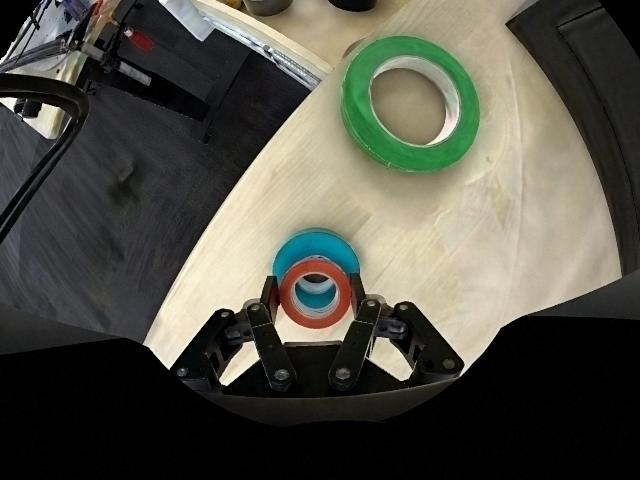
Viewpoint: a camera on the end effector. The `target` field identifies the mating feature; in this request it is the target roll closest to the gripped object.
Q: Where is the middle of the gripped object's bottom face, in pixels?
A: (315, 289)
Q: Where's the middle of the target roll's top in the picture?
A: (316, 275)
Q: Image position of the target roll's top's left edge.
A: (271, 273)
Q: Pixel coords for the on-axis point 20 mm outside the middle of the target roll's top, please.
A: (315, 285)
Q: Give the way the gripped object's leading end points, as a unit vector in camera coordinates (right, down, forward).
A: [0.00, -0.04, 1.00]
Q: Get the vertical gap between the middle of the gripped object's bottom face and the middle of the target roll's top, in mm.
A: 9.2 mm
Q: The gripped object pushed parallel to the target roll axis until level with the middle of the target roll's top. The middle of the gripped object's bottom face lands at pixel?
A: (315, 284)
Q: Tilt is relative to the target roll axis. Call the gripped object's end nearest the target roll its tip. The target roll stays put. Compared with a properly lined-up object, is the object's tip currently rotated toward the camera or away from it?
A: The tip is rotated 12° away from the camera.
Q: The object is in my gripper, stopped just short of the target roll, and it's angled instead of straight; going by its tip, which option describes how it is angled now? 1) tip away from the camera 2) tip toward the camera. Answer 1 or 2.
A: 1
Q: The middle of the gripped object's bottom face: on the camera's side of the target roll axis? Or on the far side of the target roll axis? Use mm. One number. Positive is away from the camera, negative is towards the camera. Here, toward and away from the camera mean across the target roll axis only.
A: 8.2
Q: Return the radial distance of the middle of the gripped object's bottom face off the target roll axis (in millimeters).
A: 8.2 mm
